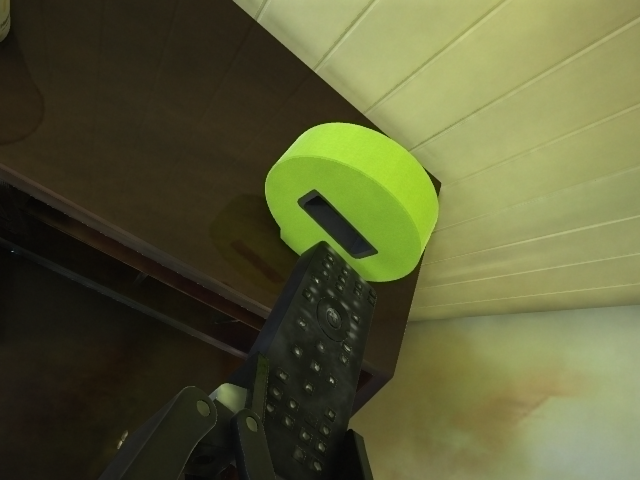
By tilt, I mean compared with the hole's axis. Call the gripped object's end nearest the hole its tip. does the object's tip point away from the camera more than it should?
yes
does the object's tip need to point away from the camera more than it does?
no
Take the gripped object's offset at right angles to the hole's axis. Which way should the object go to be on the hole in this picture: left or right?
left
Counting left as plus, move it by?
19.6 mm
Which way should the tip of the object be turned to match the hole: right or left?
Right
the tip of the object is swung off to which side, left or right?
left
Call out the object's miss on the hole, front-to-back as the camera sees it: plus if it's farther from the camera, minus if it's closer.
-8.2 mm
